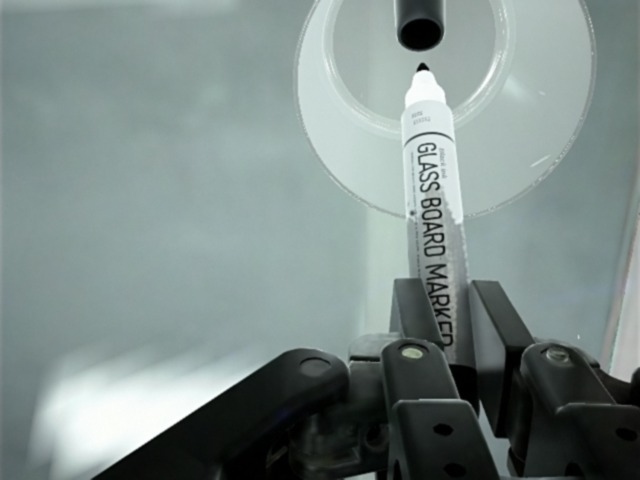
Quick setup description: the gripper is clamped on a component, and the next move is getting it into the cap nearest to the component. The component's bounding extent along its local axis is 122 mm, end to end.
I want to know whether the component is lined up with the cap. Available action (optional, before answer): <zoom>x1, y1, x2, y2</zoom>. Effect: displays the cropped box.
<zoom>340, 0, 510, 170</zoom>
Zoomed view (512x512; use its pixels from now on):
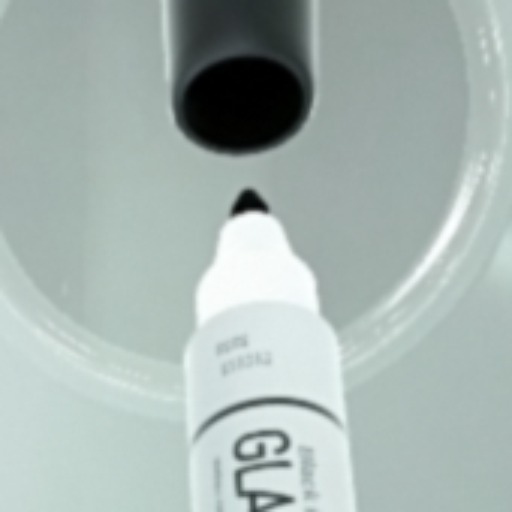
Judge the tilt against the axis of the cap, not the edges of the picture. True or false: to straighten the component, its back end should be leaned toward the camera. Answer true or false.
false
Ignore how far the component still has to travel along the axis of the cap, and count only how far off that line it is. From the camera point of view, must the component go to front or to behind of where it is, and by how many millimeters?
To front, 4.1 mm
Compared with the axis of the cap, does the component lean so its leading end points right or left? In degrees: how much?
Left, 2°
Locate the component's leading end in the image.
(248, 192)
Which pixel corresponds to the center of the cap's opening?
(242, 103)
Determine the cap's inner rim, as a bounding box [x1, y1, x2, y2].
[181, 55, 304, 149]
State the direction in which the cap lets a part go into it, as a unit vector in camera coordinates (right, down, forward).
[0.05, -0.86, 0.51]
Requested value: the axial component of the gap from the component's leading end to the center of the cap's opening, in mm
9.4 mm
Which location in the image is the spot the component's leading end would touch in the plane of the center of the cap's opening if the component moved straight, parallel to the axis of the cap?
(246, 131)
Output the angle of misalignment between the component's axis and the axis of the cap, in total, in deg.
3°
